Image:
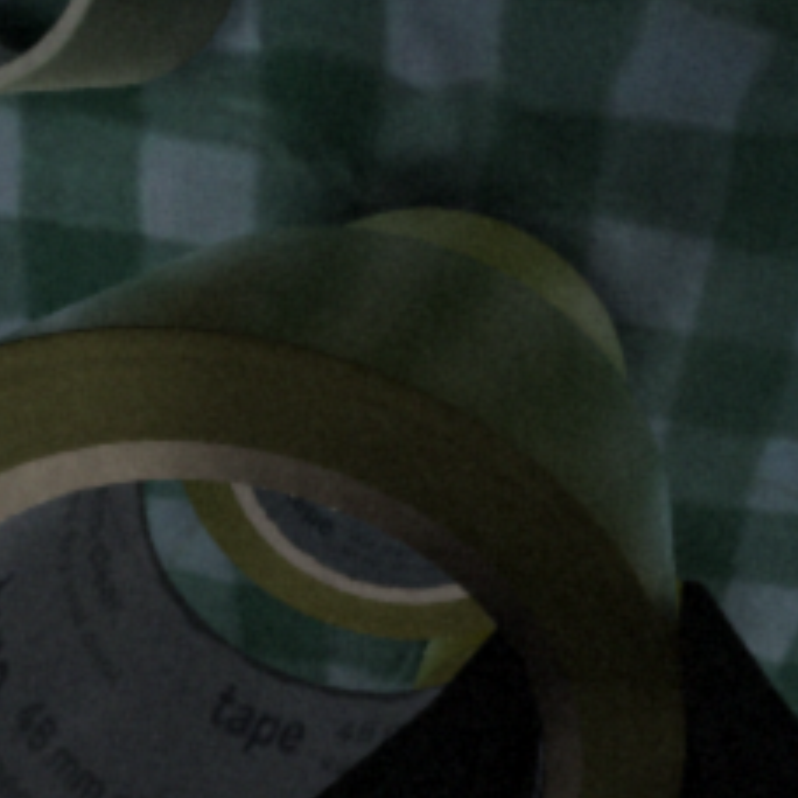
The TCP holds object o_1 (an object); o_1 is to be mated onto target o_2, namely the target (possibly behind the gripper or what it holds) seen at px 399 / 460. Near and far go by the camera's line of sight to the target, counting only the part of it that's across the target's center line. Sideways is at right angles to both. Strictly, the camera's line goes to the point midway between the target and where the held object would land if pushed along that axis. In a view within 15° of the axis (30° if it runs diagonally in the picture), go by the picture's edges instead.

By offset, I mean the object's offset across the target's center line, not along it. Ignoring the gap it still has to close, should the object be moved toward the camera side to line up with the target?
No
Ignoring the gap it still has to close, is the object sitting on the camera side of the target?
Yes
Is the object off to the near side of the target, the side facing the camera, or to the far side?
near
